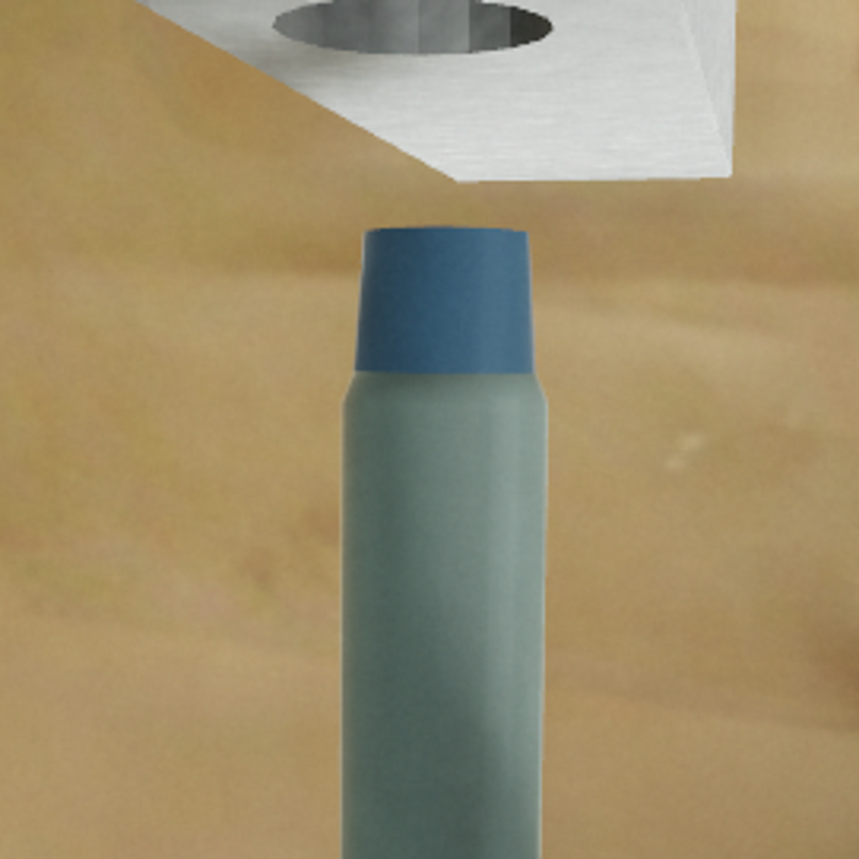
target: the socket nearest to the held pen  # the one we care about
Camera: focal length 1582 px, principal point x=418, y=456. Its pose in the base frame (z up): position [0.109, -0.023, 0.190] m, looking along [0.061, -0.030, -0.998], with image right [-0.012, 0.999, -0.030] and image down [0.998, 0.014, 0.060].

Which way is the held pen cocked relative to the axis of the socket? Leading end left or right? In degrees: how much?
0°

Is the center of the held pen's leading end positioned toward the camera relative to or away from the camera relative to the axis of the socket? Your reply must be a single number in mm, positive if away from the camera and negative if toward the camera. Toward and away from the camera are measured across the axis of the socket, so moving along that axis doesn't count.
0.5

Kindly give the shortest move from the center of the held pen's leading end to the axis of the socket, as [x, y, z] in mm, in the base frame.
[0.0, -2.3, 0.6]

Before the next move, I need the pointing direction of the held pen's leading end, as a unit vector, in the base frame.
[-1.00, 0.00, 0.00]

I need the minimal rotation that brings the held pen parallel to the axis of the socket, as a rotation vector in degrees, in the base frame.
[0, 0, 0]

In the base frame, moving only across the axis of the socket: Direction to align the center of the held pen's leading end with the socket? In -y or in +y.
-y

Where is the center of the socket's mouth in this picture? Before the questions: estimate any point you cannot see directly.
x=413, y=28

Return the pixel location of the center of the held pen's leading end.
x=446, y=233

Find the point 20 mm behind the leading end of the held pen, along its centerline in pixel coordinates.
x=442, y=539

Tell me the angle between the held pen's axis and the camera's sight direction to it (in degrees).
86

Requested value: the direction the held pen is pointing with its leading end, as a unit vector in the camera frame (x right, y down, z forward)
[0.01, -1.00, -0.07]

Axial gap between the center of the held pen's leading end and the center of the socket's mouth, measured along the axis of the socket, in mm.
12.9 mm

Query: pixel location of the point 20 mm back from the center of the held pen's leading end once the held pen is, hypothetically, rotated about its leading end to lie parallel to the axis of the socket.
x=442, y=539

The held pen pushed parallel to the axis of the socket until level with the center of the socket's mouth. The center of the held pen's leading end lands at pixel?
x=448, y=30

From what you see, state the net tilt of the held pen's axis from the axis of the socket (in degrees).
0
